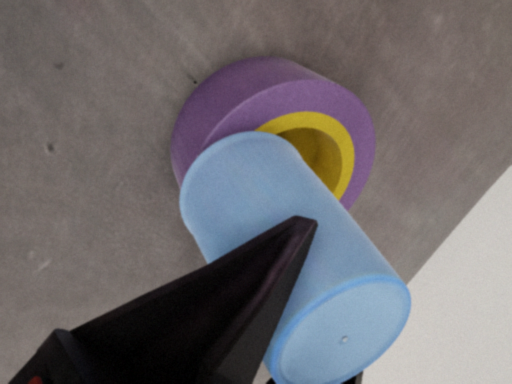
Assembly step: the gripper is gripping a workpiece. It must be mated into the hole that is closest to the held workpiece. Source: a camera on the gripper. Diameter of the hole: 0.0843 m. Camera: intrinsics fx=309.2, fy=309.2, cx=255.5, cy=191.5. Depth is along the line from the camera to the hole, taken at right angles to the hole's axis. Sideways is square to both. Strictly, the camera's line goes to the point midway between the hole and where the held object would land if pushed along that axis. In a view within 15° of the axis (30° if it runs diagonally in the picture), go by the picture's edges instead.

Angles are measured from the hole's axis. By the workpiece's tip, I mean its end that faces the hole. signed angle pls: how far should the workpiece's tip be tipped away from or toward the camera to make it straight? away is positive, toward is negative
-7°

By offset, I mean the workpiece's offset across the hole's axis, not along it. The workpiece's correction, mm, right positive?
26.6 mm

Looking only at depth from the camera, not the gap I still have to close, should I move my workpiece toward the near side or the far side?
Toward the far side.

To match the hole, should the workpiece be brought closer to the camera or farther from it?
Farther
